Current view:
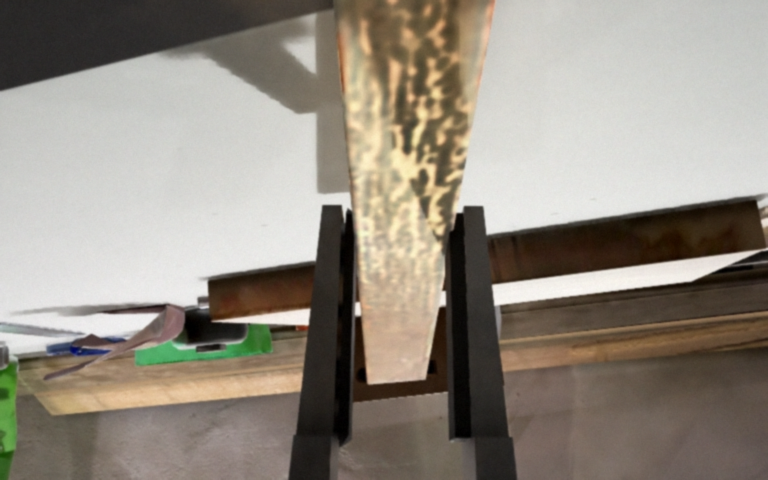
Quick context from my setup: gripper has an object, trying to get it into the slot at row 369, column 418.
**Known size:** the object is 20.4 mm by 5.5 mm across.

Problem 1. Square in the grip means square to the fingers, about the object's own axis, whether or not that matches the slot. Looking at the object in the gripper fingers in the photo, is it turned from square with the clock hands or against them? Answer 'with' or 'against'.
against
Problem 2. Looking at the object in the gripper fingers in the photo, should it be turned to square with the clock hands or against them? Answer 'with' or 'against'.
with
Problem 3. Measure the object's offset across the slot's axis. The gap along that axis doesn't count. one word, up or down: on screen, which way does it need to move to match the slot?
down
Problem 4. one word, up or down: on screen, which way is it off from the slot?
up
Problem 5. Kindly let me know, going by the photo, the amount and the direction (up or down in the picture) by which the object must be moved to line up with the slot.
Down, 4 mm
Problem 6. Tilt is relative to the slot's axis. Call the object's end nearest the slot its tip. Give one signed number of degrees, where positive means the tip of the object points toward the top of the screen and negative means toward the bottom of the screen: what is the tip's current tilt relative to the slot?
-19
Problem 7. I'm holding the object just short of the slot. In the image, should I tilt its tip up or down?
Up
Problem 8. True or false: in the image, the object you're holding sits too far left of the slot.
True
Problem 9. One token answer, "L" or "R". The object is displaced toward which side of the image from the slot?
L
